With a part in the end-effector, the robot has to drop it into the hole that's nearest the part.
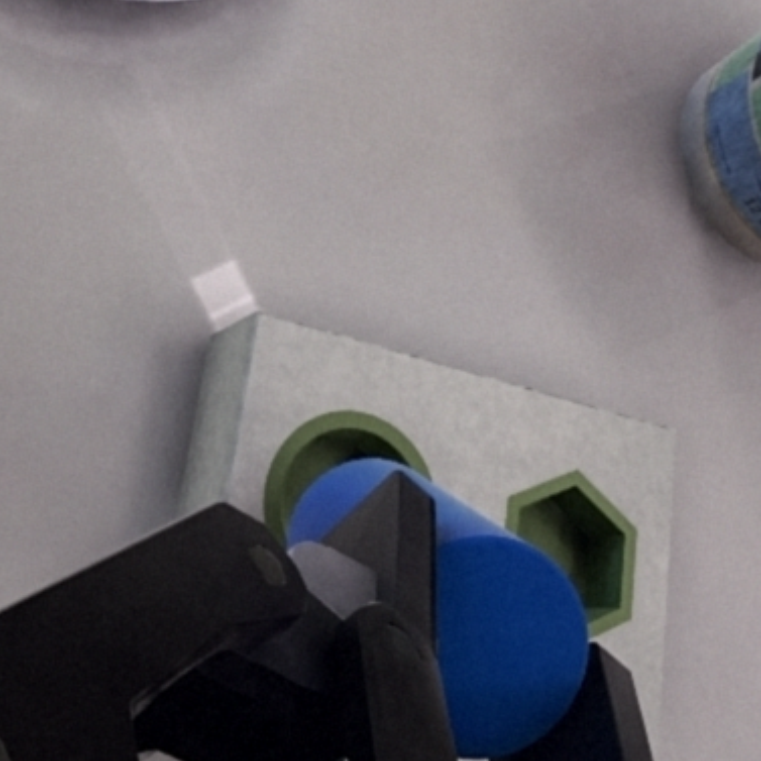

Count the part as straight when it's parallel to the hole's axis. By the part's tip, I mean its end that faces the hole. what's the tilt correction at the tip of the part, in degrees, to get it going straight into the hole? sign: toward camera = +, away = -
+15°
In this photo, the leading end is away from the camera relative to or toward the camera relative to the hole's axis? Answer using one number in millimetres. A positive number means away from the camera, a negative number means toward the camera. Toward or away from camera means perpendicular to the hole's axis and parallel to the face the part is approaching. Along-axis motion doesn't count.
-6.5
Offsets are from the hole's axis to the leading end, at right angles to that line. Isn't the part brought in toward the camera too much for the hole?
Yes
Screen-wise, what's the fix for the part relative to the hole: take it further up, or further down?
Take it further up on the screen.
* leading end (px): (368, 541)
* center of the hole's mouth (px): (352, 506)
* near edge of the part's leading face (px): (286, 547)
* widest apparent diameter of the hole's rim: 161 px
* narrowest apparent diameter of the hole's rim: 140 px
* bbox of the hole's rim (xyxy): [280, 427, 421, 587]
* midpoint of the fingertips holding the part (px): (460, 607)
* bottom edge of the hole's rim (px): (364, 588)
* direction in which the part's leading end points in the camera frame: [-0.16, 0.00, 0.99]
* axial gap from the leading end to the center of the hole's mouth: 17.0 mm
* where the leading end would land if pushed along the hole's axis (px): (327, 545)
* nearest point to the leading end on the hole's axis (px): (395, 499)
